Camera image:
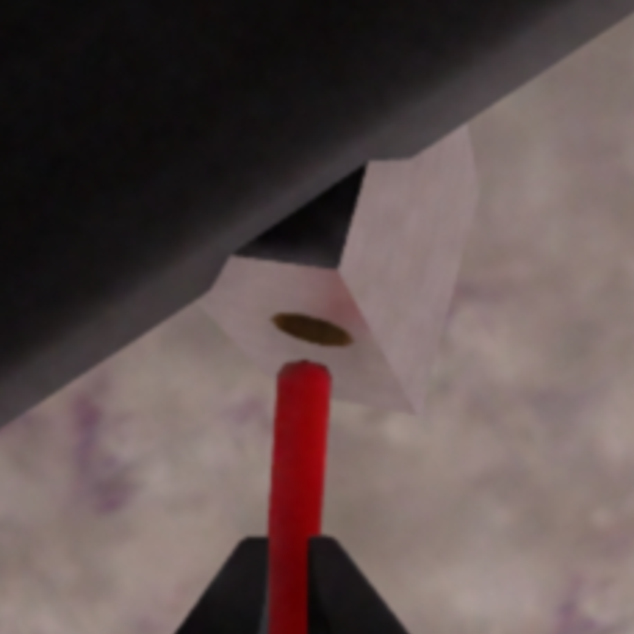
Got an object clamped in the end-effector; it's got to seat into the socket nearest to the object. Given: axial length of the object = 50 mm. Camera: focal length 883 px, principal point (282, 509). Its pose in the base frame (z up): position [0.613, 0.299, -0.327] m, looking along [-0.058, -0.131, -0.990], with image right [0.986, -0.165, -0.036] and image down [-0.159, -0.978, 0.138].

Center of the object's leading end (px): (305, 359)
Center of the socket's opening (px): (312, 330)
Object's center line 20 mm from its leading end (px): (294, 531)
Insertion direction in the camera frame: [0.27, -0.96, 0.10]
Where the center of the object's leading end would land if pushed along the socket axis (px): (311, 338)
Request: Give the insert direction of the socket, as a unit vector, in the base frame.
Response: [0.41, 0.88, -0.24]
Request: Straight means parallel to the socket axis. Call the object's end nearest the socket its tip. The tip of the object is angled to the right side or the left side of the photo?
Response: It is angled to the left side.
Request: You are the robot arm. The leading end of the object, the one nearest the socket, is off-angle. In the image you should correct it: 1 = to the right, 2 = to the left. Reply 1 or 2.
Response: 1
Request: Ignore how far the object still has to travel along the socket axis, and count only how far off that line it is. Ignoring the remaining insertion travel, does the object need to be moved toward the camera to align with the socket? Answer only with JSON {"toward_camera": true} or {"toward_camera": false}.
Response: {"toward_camera": true}
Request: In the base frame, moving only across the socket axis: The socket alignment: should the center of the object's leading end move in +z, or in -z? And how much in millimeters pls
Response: +z, 2.8 mm
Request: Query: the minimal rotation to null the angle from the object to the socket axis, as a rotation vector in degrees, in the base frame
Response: [-15, 4, -12]
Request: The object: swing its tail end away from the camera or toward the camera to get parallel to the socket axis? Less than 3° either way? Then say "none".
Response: Toward
